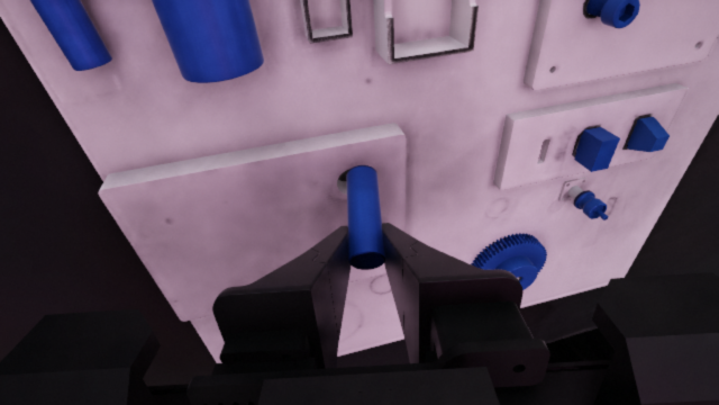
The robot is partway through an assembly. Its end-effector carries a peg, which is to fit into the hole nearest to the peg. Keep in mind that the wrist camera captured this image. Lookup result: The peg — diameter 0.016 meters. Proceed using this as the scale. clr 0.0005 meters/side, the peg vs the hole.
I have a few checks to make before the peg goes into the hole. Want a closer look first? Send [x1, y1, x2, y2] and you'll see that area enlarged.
[260, 90, 460, 290]
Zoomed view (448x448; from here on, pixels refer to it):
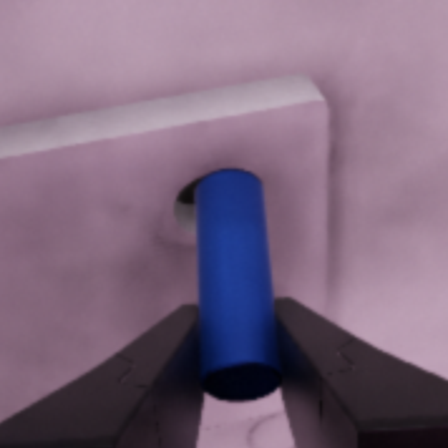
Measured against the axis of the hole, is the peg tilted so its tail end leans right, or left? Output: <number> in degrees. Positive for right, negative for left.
-15
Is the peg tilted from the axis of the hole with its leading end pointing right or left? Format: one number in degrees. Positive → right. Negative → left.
15
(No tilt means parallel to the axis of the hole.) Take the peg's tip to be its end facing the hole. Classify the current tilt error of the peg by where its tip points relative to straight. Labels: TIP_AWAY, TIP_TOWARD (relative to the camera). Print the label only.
TIP_TOWARD
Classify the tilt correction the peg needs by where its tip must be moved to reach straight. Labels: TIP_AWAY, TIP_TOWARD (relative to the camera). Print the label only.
TIP_AWAY
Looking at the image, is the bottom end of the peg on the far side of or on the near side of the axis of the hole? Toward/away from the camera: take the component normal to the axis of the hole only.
near side
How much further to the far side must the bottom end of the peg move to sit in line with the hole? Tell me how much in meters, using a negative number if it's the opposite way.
0.007
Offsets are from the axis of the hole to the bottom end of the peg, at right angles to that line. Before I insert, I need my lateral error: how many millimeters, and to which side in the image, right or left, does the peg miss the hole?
6 mm, right
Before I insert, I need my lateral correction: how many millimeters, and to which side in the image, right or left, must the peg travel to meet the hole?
6 mm, left
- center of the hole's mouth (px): (209, 206)
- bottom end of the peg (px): (229, 190)
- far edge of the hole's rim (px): (220, 231)
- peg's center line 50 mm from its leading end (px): (241, 383)
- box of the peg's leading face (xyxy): [195, 166, 263, 212]
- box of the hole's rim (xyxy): [174, 175, 243, 235]
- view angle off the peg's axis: 49°
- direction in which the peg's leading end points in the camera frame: [-0.04, -0.80, 0.61]
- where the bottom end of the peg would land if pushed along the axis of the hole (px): (222, 174)
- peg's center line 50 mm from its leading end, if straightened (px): (293, 336)
